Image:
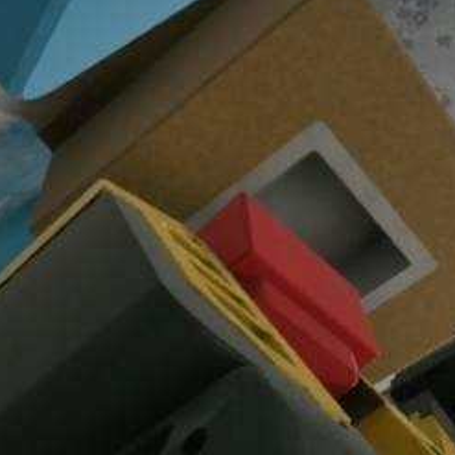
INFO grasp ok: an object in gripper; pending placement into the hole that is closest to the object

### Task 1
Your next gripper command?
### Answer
Twist the object 5° clockwise, as seen from its tail end. Shift the object 12 mm right and 5 mm farther from the camera. Then push it straight in.
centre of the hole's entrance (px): (296,258)
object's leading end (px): (241,296)
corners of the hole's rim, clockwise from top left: (176,252), (315,148), (412,264), (281,351)
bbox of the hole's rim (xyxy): [176, 148, 412, 351]
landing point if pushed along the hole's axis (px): (236,246)
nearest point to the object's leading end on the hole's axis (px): (307,308)
